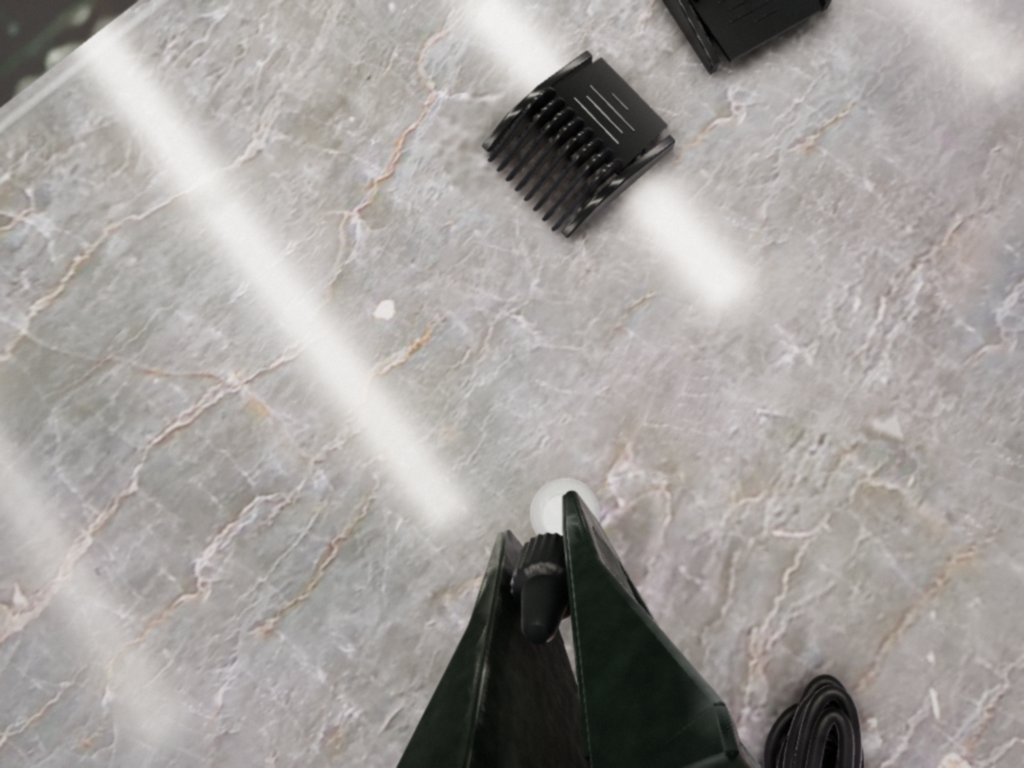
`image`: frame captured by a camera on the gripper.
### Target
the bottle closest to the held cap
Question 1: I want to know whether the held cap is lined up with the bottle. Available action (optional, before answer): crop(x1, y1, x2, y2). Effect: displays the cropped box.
crop(460, 450, 660, 650)
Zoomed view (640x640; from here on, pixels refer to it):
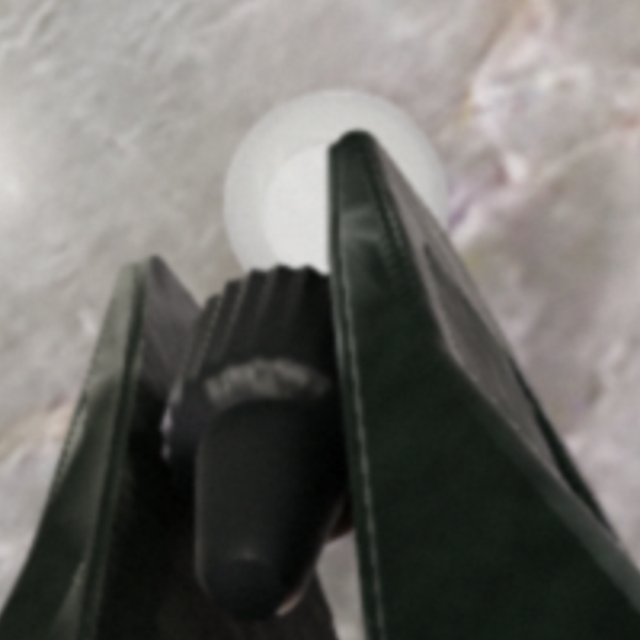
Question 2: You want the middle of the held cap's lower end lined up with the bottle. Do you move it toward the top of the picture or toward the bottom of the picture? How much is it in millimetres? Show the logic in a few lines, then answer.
Leading end at (296, 362), bottle at (332, 215)
Gap along the axis ≈ 35.0 mm
Pushed straight on, it lands at (310, 310)
Its miss has a component of 95.4 px toward the bottom of the picture
Scale that way ≈ 12.2 px/mm
Offset = 95.4 / 12.2 = 7.8 mm
So: up, 7.8 mm
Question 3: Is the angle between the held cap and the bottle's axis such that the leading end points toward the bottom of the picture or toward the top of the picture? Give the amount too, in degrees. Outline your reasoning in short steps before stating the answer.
Leading end at (296, 362)
20 mm back along its center line: (259, 534)
If it were straight, that would be at (286, 402)
The difference has a component of 137.8 px toward the bottom of the picture
At about 16.88 px/mm, that's 137.8 / 16.88 = 8.2 mm
Its rear end leans asin(8.2 / 20) = 24° that way, so its leading end points toward the top of the picture
So: up, 24 deg
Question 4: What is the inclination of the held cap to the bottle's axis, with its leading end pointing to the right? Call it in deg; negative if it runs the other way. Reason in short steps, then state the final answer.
Leading end at (296, 362)
20 mm back along its center line: (259, 534)
If it were straight, that would be at (286, 402)
The difference has a component of 29.2 px to the left
At about 16.46 px/mm, that's 29.2 / 16.46 = 1.8 mm
Its rear end leans asin(1.8 / 20) = 5° that way, so its leading end points to the right
So: 5
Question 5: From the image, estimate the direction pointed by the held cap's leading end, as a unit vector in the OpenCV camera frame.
[0.17, -0.30, 0.94]
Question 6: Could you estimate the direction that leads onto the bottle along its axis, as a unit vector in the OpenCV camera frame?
[0.09, 0.11, 0.99]
